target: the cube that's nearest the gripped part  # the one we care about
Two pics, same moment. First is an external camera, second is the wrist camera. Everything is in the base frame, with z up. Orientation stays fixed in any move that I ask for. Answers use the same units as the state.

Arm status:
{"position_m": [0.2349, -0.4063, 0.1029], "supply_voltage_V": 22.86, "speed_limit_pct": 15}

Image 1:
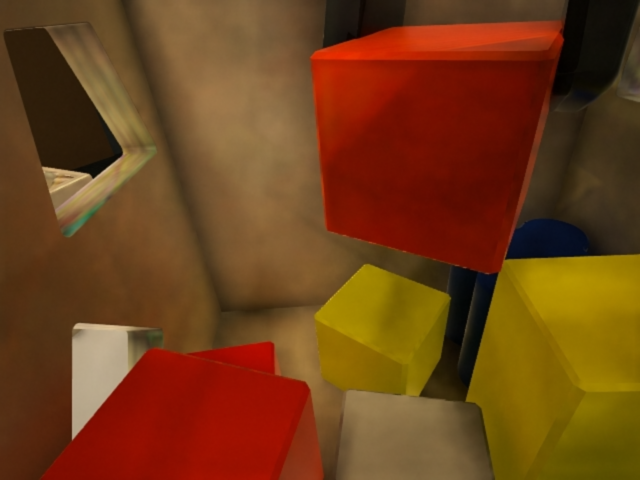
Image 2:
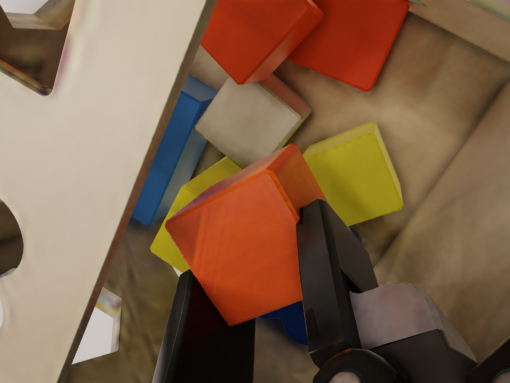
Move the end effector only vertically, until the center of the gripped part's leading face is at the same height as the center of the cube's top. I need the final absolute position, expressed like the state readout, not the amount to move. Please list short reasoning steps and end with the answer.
Now at [0.2349, -0.4063, 0.1029]
Move by [0.0000, 0.0000, -0.0396]
x: 0.2349 + 0.0000 = 0.2349
y: -0.4063 + 0.0000 = -0.4063
z: 0.1029 - 0.0396 = 0.0633
Answer: [0.2349, -0.4063, 0.0633]
